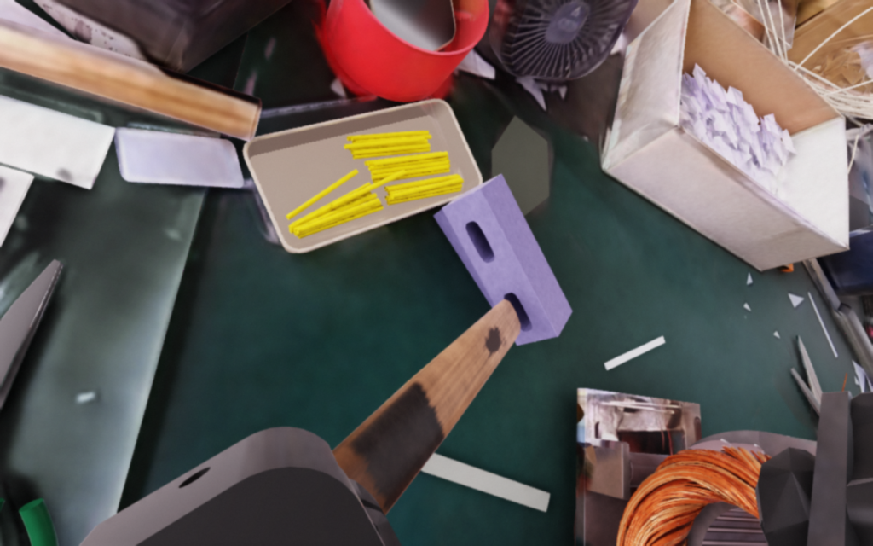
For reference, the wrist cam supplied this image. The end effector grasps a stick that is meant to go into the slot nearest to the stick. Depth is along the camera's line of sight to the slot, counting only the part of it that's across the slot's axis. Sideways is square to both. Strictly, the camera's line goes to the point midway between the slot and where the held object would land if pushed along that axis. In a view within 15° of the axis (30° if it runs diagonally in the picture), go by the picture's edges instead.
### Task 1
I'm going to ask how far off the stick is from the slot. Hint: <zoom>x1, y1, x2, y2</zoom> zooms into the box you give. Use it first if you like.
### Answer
<zoom>380, 220, 580, 420</zoom>
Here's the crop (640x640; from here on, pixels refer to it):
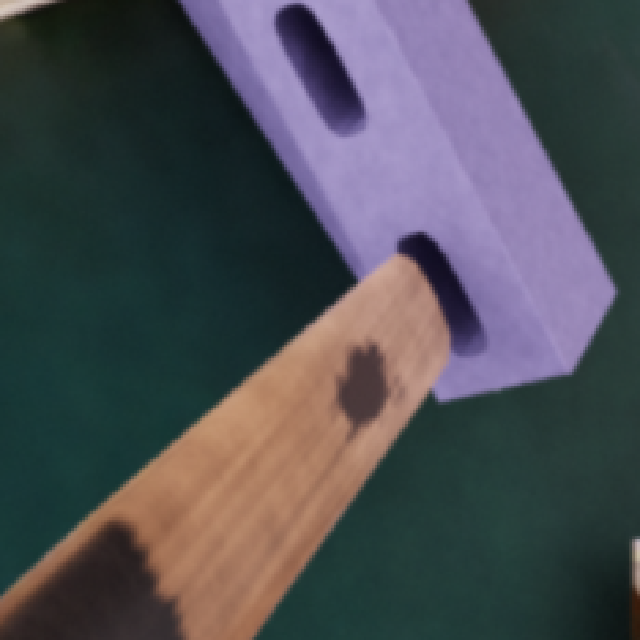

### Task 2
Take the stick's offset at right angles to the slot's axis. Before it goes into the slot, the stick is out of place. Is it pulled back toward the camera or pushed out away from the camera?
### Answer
Pulled back

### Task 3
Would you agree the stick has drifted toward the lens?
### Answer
Yes

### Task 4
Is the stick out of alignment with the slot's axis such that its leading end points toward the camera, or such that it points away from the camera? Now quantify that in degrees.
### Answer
away, 9°

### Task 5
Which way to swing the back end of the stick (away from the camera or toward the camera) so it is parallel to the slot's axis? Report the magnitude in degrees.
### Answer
away, 9°

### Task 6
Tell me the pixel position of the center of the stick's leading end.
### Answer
[431, 296]

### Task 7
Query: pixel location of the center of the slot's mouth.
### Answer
[442, 295]

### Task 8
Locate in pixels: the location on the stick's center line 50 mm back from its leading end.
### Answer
[324, 414]

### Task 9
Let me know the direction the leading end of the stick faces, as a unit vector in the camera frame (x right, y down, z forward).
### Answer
[0.47, -0.30, 0.83]

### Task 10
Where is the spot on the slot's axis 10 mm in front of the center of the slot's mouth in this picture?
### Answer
[422, 322]

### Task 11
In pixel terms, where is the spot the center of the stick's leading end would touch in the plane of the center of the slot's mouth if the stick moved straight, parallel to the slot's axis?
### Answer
[451, 270]
